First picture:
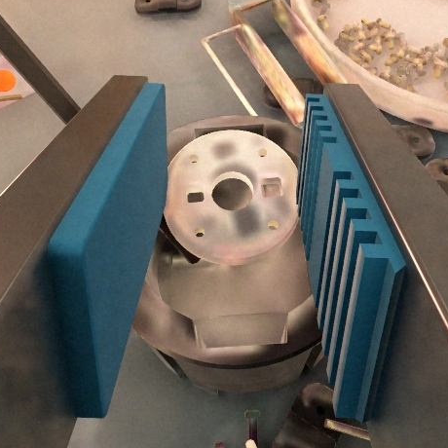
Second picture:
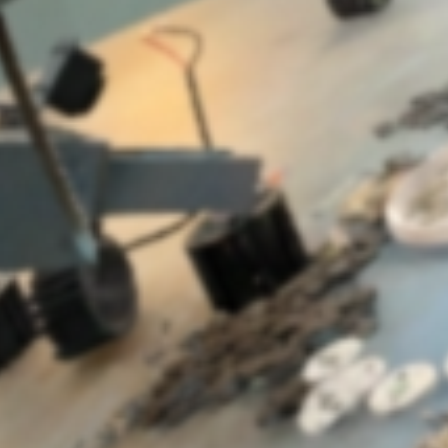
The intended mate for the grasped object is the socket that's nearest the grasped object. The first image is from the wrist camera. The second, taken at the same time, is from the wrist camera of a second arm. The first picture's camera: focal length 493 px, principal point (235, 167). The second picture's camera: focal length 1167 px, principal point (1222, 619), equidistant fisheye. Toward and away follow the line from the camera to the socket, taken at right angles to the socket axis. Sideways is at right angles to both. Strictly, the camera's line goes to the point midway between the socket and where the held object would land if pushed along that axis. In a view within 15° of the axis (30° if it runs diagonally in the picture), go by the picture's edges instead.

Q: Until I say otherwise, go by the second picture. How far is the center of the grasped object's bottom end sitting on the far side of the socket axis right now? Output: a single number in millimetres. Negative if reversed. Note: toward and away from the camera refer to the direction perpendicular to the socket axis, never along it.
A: 2

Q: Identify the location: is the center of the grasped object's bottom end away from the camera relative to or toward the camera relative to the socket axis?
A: away

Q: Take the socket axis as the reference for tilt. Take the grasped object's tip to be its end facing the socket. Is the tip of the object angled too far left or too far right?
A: Too far right

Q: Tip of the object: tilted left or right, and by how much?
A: Right by 4°

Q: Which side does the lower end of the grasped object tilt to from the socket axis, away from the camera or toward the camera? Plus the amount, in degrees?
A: away, 5°

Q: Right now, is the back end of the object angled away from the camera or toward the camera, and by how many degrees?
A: Toward the camera, 5 degrees

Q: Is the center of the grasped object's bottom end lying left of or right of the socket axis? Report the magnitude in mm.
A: right, 4 mm
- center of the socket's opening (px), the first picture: (234, 222)
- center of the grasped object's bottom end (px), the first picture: (232, 196)
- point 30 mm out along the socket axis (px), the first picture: (225, 126)
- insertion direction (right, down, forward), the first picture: [0.04, 0.52, 0.85]
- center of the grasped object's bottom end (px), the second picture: (236, 204)
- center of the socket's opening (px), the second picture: (231, 214)
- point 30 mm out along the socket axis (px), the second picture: (206, 154)
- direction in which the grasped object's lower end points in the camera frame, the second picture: [-0.04, 0.58, 0.81]
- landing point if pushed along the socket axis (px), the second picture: (238, 209)
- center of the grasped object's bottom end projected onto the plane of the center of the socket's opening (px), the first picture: (232, 203)

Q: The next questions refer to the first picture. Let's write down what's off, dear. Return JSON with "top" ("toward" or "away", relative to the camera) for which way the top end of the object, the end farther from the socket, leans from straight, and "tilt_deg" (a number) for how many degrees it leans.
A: {"top": "toward", "tilt_deg": 6}

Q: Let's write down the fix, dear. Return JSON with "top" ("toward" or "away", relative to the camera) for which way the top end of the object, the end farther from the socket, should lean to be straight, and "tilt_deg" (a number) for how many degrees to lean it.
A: {"top": "away", "tilt_deg": 6}
